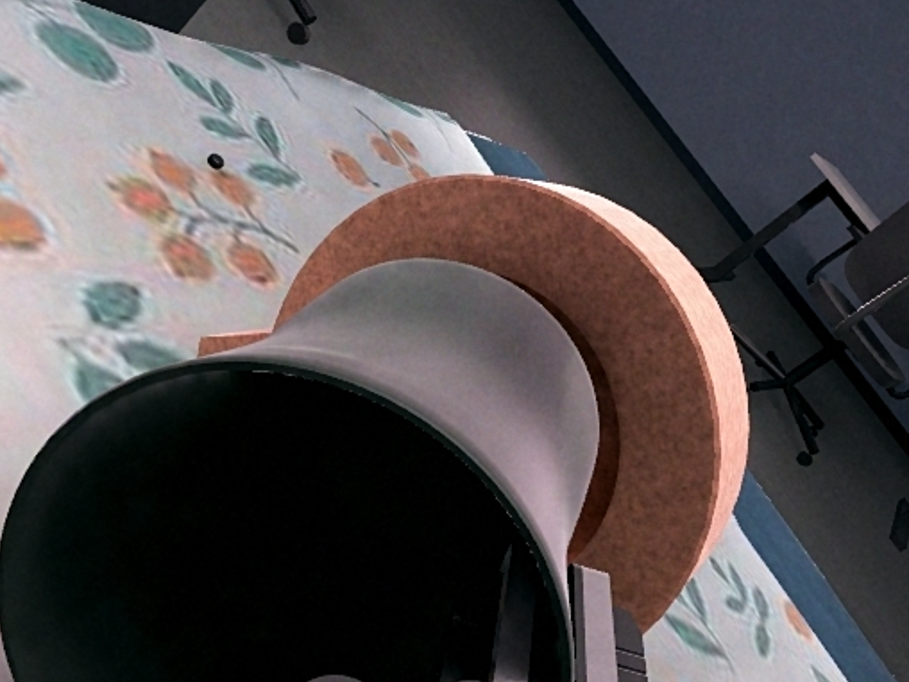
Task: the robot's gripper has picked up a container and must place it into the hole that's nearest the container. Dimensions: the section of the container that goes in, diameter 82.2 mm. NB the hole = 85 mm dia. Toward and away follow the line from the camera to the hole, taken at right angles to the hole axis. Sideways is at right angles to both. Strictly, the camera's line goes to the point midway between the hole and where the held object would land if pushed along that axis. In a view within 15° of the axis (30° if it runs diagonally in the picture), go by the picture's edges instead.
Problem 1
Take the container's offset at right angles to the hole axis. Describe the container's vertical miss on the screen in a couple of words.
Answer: Too far up

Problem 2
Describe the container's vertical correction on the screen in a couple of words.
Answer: Move it down

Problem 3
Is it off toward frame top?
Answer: Yes

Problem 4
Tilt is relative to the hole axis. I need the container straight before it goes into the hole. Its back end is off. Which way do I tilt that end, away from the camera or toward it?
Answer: Away from the camera.

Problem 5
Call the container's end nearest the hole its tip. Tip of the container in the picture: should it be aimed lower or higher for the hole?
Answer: lower

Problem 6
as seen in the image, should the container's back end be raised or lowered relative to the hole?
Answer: it should be raised.

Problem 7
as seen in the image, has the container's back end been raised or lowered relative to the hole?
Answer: it's been lowered.
